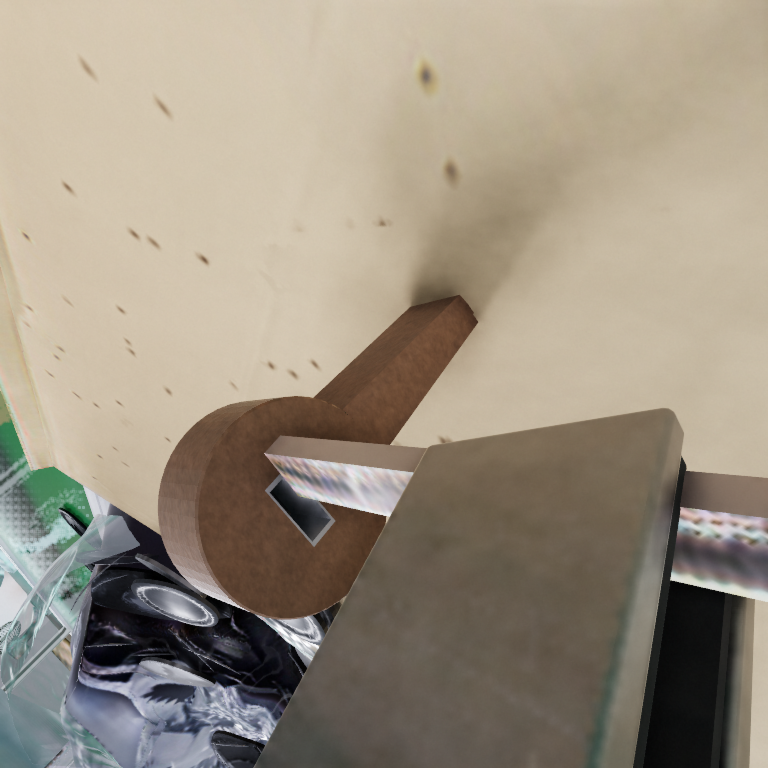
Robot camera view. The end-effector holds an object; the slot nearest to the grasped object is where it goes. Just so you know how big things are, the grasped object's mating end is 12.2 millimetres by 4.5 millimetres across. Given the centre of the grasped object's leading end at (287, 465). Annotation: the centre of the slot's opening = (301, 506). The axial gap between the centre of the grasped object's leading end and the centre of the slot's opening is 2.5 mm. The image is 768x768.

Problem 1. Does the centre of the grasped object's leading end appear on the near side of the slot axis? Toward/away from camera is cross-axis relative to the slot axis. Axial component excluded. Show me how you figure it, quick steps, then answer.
Leading end at (287, 465), slot at (301, 506)
Gap along the axis ≈ 2.5 mm
Pushed straight in, it lands at (280, 465)
Its miss has a component of 24.8 px to the near side
Scale that way ≈ 4.56 px/mm
Offset = 24.8 / 4.56 = 5.4 mm
So: yes
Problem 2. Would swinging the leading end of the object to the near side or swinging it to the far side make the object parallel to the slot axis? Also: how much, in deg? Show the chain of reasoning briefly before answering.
If it were straight, the object would be seen about 29° from end-on
It's seen about 32° from end-on
Its rear end leans 32 - 29 = 3° to the far side, so its leading end points to the near side
So: far side, 3 degrees
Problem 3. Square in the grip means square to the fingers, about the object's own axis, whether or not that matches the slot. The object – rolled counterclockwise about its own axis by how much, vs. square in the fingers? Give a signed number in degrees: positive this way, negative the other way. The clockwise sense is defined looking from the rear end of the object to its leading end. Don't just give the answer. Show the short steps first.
Across its leading end, its midline runs from (279, 474) to (294, 456)
Square in the fingers, that would run from (279, 474) to (294, 457)
So it's rolled about 1° counterclockwise
So: 1
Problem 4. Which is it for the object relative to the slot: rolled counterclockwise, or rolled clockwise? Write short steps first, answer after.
Across its leading end, its midline runs from (279, 474) to (294, 456)
Matched to the slot, that would run from (279, 474) to (294, 457)
So it's rolled about 2° counterclockwise
So: counterclockwise
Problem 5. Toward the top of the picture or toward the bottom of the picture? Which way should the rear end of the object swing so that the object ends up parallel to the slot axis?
up
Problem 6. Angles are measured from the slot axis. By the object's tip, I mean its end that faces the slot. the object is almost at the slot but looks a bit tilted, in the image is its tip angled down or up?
its tip is angled up.
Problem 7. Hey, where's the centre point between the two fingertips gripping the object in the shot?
(583, 512)
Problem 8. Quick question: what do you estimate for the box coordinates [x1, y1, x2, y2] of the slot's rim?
[269, 470, 331, 541]
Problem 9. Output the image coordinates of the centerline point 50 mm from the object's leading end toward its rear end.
(484, 499)
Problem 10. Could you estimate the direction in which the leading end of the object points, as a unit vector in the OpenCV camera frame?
[-0.63, 0.00, 0.78]
